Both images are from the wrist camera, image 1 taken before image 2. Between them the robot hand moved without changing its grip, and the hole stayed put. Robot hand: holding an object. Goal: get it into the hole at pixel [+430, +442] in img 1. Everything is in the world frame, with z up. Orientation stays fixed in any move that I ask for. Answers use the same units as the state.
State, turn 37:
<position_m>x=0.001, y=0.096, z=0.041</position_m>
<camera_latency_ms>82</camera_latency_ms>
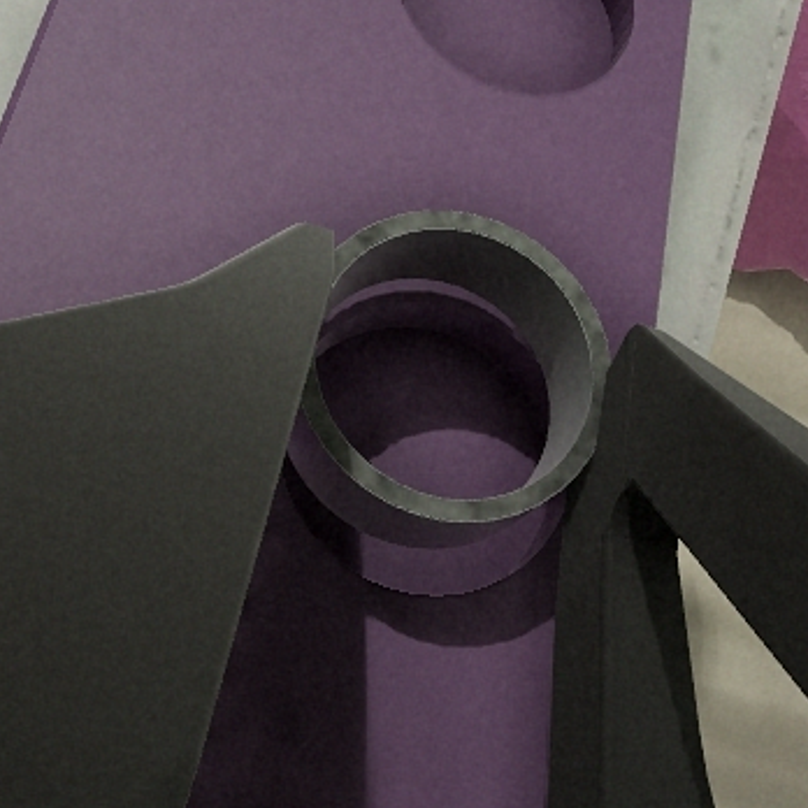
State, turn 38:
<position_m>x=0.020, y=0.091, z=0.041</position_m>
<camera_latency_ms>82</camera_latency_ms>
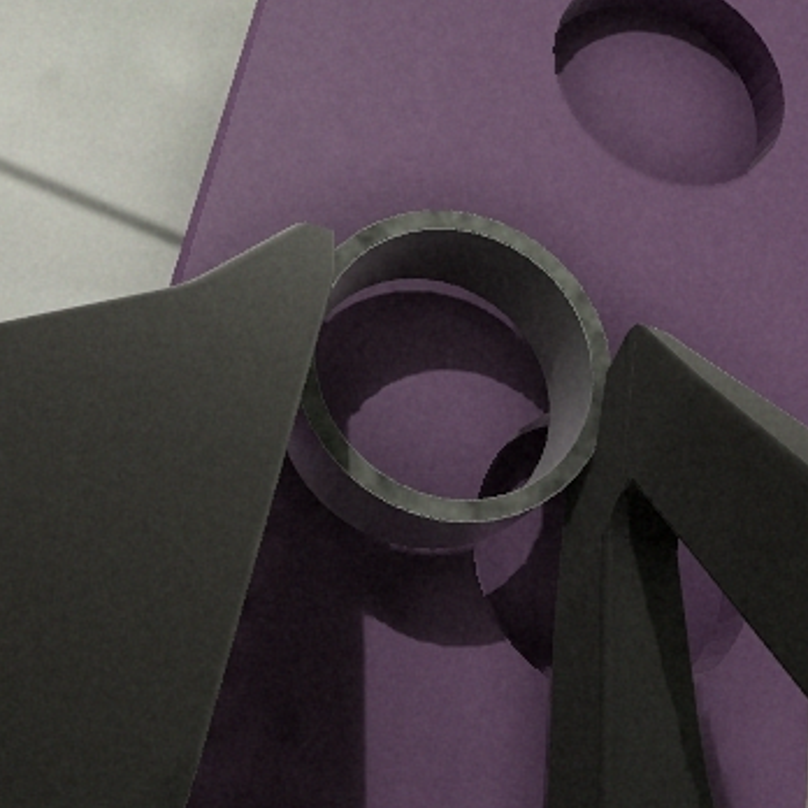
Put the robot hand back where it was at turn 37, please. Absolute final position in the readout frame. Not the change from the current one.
x=0.001, y=0.096, z=0.041
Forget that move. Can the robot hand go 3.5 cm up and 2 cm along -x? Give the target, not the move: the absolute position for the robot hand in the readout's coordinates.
x=0.000, y=0.091, z=0.076
